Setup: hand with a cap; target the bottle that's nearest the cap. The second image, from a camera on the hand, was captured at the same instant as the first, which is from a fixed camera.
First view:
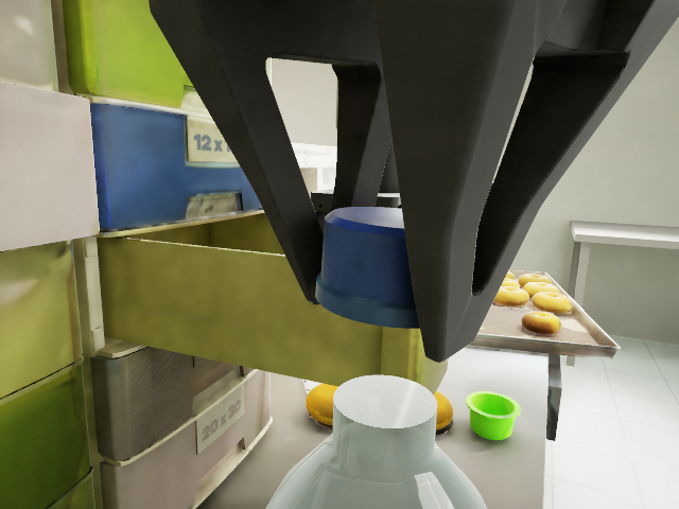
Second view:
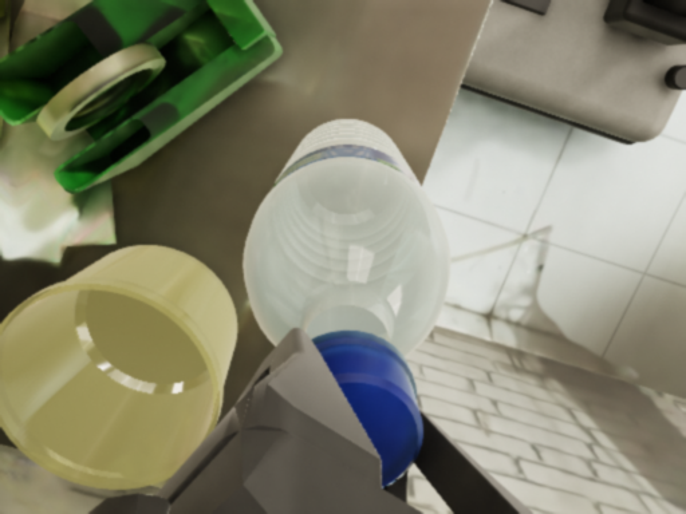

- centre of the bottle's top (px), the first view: (384, 398)
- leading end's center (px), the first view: (388, 298)
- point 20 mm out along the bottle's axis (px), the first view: (388, 323)
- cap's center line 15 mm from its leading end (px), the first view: (395, 237)
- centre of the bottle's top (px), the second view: (346, 345)
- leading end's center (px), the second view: (346, 392)
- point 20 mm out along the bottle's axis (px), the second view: (346, 378)
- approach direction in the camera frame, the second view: [0.01, -0.31, 0.95]
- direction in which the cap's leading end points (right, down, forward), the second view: [-0.05, -0.33, 0.94]
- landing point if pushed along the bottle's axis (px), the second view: (346, 345)
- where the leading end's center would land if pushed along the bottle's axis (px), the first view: (384, 399)
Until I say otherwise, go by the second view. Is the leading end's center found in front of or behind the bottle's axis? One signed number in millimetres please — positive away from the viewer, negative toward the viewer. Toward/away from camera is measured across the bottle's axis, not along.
0
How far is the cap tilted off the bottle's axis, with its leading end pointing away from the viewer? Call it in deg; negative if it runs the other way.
-2
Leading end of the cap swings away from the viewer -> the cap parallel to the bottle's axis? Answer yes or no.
yes
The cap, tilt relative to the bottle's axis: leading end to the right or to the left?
left
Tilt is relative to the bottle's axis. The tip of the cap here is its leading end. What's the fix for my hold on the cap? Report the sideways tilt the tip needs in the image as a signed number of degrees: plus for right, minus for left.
3°
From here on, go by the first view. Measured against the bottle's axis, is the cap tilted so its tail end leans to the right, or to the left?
right
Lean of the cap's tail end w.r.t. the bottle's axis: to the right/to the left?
right
